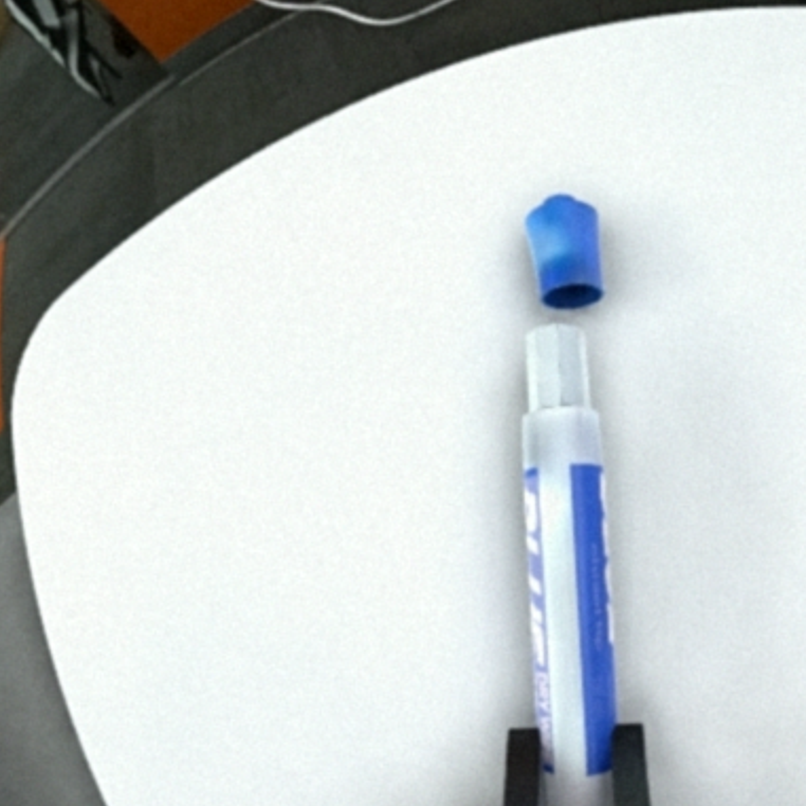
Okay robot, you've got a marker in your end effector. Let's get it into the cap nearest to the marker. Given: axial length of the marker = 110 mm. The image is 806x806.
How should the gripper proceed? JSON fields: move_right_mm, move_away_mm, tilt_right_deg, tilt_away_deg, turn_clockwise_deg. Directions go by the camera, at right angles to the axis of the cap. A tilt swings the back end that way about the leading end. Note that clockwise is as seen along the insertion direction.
{"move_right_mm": 4.9, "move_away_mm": 9.5, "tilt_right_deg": 3, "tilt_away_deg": 0, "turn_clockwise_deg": 0}
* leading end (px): (555, 334)
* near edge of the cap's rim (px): (571, 284)

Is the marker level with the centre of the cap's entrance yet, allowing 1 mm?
no
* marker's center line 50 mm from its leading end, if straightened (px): (581, 559)
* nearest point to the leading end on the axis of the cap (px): (578, 346)
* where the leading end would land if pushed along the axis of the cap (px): (549, 282)
